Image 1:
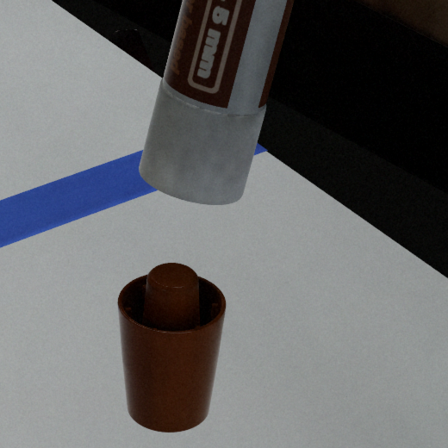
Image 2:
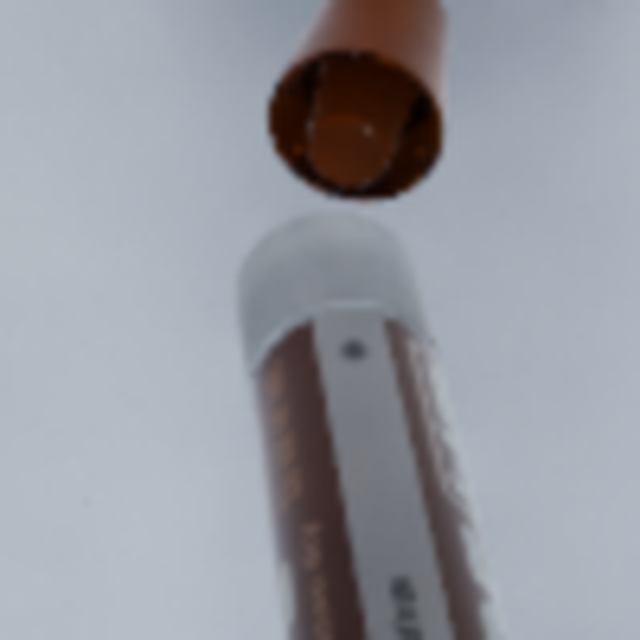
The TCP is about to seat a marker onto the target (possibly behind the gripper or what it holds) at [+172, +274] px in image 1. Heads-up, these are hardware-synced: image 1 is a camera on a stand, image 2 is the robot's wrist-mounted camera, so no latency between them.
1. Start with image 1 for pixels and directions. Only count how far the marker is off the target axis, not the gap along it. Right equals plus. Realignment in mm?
-2.4 mm
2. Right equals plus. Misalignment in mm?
2.4 mm
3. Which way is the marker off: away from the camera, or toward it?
toward
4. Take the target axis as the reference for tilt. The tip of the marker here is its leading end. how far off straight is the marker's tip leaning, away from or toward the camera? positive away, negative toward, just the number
-10°
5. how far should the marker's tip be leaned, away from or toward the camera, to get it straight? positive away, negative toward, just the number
+10°
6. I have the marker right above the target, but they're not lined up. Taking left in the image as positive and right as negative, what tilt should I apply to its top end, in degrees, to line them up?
12°
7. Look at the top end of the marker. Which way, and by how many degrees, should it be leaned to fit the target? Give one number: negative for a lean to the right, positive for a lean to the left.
+12°
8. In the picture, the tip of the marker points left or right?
left
